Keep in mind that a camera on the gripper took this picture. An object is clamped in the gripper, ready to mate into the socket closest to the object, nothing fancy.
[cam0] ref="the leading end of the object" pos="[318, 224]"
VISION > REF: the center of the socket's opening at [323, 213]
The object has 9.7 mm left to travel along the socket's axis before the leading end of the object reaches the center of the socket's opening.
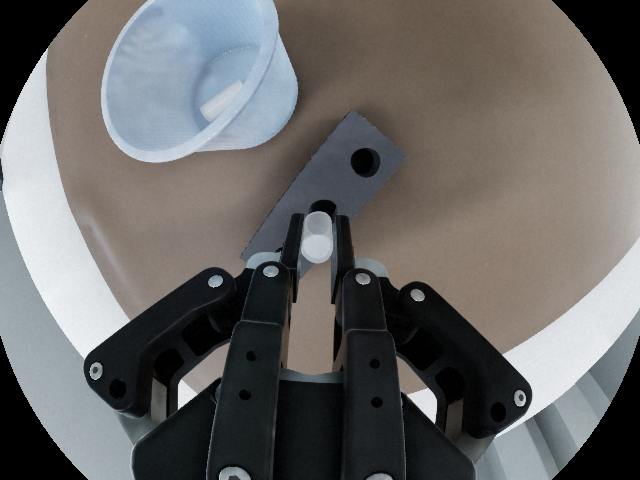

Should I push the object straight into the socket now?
No. Shift the object 3 mm right and 4 mm towards the camera. Then guide it straight in.
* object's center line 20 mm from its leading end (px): [317, 236]
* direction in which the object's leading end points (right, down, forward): [0.01, -0.38, 0.93]
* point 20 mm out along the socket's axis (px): [322, 223]
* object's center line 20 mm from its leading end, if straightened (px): [316, 236]
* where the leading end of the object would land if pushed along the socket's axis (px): [318, 219]
